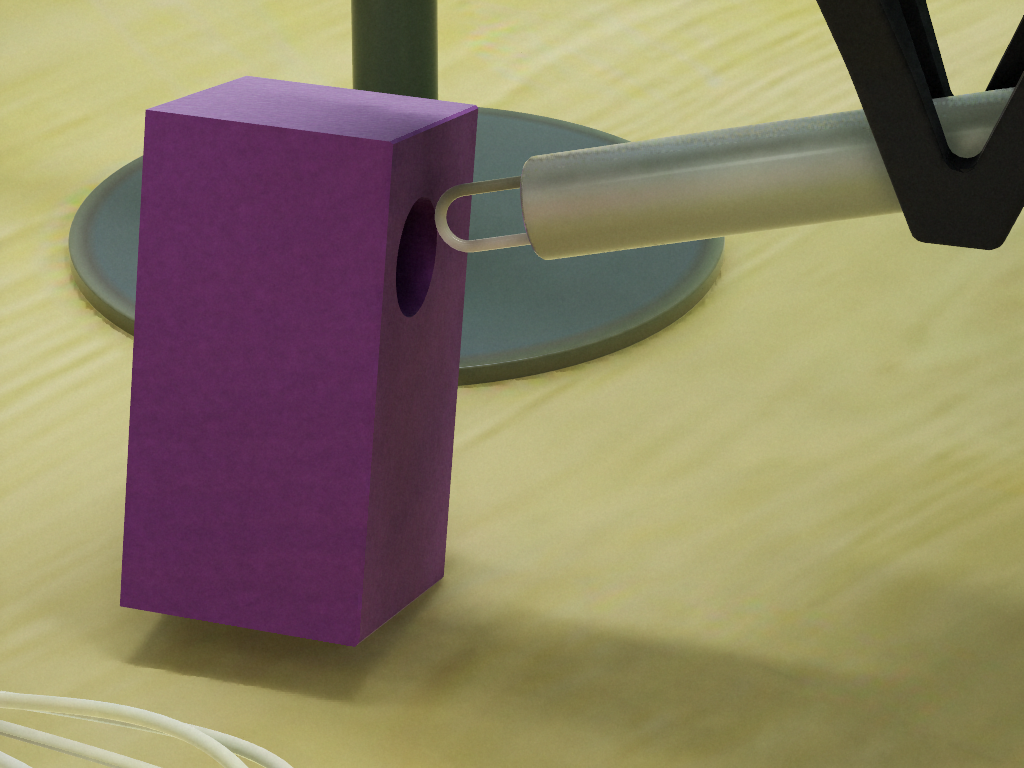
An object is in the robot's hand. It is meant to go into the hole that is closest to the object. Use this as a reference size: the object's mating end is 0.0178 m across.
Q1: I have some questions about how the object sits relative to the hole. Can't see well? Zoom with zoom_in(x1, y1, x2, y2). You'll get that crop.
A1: zoom_in(300, 0, 820, 520)
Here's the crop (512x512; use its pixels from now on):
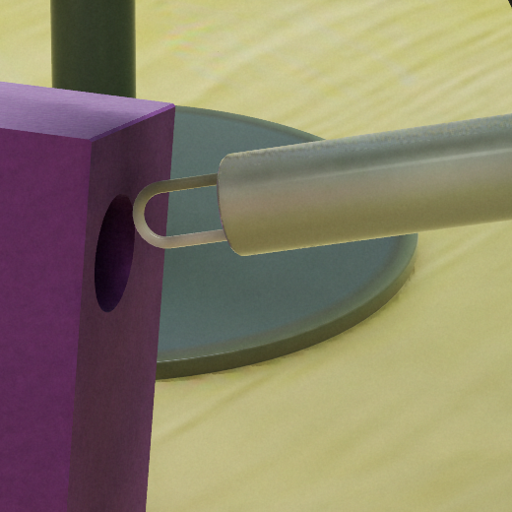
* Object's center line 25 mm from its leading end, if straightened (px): (270, 238)

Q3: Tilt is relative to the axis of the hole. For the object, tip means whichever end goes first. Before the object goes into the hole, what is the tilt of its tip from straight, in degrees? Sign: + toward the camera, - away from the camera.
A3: -3°
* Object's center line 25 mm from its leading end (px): (269, 200)
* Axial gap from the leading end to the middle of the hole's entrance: 0.0016 m
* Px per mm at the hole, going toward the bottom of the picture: 5.8
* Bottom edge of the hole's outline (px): (106, 312)

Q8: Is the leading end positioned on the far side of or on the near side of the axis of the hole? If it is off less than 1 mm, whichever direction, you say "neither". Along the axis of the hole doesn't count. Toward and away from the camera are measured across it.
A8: Far side

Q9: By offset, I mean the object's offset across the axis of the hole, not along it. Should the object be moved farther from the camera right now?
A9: No
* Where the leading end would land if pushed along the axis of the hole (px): (124, 218)
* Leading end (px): (133, 219)
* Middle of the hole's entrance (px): (114, 253)
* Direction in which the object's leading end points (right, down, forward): [-0.94, 0.12, 0.32]

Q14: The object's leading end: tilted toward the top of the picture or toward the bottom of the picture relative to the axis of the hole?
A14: Down

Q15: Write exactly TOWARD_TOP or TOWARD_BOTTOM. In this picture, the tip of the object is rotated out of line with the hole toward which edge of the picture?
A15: TOWARD_BOTTOM
